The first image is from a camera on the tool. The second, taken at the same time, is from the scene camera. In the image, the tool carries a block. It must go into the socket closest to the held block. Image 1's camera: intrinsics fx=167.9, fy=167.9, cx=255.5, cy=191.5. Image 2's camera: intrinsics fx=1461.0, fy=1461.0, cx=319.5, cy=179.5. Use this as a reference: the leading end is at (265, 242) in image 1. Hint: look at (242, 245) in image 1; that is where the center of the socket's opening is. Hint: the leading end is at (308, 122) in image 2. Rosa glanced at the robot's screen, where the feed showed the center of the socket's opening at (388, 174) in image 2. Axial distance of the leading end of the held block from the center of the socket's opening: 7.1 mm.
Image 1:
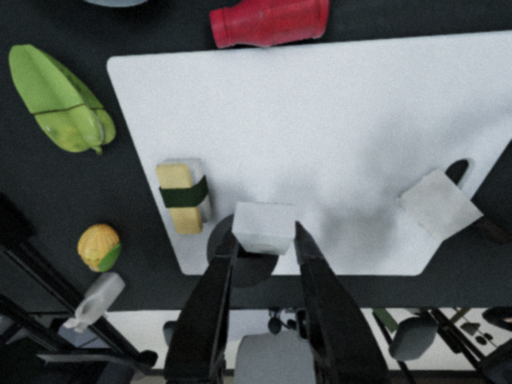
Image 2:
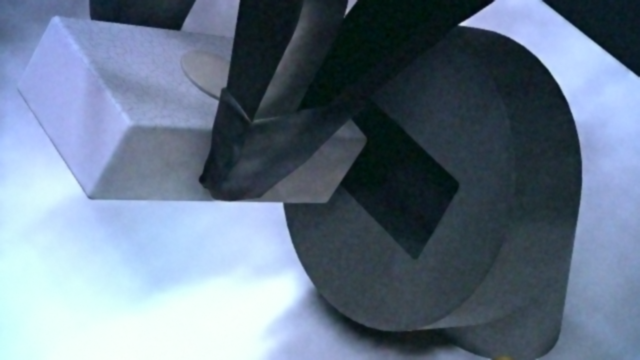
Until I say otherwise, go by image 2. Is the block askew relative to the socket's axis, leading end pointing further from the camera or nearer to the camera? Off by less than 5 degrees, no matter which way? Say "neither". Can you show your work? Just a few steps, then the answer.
If it were straight, the block would be seen about 45° from end-on
It's seen about 45° from end-on
Its rear end leans 45 - 45 = 0°
=> neither
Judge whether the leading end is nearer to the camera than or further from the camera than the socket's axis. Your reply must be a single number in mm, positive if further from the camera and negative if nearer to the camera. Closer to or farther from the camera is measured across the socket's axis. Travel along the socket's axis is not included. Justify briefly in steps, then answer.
Image 2: leading end at (308, 122), socket at (388, 174)
Image 1: leading end at (265, 242), socket at (242, 245)
Let g be the gap along the axis, d the offset away from image 2's camera, and s the offset downward in image 2
s ≈ -11.3 mm
In image 2 it looks 19.4 mm out along the axis: 0.67 g + 0.74 d + 0.02 s = 19.4
In image 1 it looks 19.4 mm across the axis (right is positive): 1.0 d + 0.05 s = 19.4
Solving: g = 7.2 mm, d = 20.0 mm
=> 20.0
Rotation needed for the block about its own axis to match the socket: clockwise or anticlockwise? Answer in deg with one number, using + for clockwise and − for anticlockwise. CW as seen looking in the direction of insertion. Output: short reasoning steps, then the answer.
Across its leading end, its midline runs from (288, 154) to (329, 89)
Matched to the socket, that would run from (290, 157) to (326, 87)
So it's rolled about 6° clockwise
=> -6
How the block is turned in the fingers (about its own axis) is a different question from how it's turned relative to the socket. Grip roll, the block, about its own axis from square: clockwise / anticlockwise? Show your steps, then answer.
Across its leading end, its midline runs from (288, 154) to (329, 89)
Square in the fingers, that would run from (290, 157) to (326, 87)
So it's rolled about 6° clockwise
=> Clockwise
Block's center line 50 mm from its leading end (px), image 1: (264, 227)
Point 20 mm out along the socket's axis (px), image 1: (239, 241)
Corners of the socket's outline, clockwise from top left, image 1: (224, 234), (261, 234), (262, 257), (222, 257)
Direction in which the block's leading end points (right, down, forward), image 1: [0.07, 0.48, 0.88]
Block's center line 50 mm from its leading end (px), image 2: (144, 111)
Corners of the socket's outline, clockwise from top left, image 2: (361, 90), (460, 184), (415, 262), (321, 165)
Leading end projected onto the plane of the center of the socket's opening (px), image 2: (329, 124)
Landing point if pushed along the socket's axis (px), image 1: (265, 244)
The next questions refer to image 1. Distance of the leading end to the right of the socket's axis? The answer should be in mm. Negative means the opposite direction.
22.9
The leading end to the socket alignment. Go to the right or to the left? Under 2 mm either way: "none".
Left
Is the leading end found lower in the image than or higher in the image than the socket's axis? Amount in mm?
Higher, 1.3 mm
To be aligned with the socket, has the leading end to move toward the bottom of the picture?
Yes
